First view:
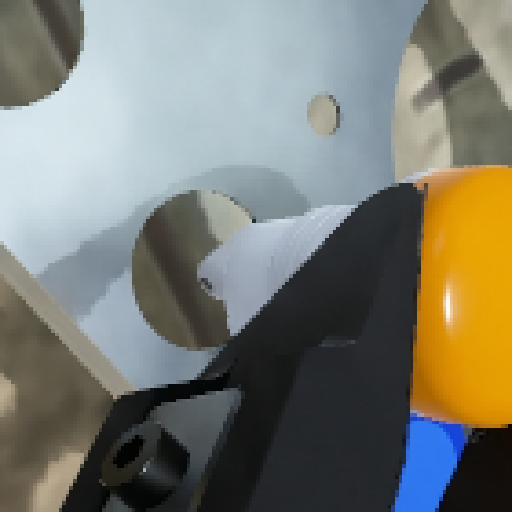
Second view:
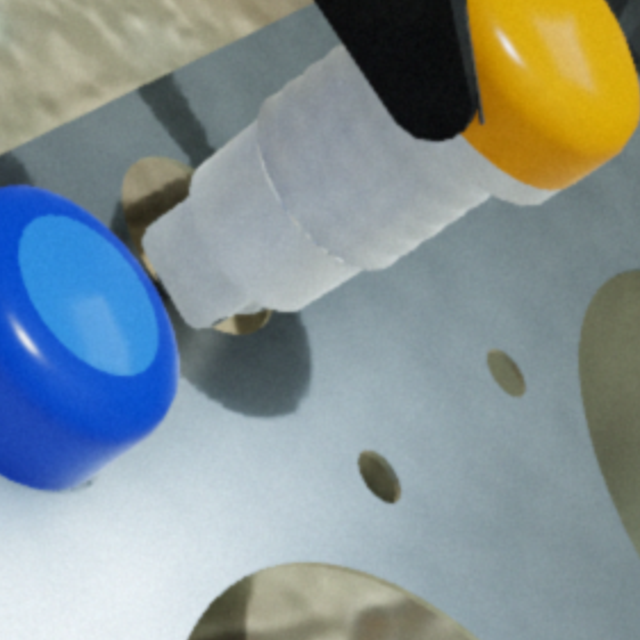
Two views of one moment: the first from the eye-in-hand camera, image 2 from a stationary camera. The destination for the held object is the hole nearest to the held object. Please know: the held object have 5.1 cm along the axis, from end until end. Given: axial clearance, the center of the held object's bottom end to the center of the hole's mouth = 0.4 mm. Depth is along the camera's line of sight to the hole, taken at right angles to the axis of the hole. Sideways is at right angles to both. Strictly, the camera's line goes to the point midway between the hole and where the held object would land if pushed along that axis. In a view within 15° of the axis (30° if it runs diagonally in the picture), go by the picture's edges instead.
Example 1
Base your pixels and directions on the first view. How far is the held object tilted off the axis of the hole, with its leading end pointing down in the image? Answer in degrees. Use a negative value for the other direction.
0
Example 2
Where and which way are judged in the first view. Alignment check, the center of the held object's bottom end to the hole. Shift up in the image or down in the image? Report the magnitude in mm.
up, 1.8 mm
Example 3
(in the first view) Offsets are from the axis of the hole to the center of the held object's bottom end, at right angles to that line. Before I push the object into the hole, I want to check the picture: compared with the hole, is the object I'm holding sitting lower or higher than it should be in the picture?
lower
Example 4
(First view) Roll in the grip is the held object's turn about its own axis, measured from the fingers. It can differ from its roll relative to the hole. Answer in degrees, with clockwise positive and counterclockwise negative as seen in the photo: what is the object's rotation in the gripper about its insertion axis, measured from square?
+12°
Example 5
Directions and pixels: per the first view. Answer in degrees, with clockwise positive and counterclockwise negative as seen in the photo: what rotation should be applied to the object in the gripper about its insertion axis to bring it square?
-12°
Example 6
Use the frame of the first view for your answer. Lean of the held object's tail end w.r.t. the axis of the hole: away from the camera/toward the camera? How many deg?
away, 1°
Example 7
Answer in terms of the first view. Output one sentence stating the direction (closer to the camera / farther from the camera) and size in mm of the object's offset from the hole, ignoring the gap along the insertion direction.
The object is 5.8 mm farther from the camera.
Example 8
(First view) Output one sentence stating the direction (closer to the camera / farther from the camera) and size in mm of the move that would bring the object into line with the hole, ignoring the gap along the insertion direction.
Move it 5.8 mm closer to the camera.
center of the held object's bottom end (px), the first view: (241, 285)
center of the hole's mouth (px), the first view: (203, 270)
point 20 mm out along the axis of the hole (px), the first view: (292, 273)
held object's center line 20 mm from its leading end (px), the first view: (334, 289)
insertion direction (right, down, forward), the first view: [-0.64, -0.02, 0.77]
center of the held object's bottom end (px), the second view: (193, 278)
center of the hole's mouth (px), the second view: (198, 244)
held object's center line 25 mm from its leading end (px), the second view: (370, 152)
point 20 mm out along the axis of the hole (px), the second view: (335, 141)
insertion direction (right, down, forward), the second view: [-0.65, 0.51, 0.57]
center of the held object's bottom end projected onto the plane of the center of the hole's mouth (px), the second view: (190, 280)
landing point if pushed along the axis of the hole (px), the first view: (239, 285)
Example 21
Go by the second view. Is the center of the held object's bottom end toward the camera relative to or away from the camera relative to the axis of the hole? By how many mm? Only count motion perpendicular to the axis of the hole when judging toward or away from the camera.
toward, 5.6 mm
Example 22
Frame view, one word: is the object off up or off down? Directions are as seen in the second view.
down
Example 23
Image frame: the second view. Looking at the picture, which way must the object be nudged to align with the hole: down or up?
Up
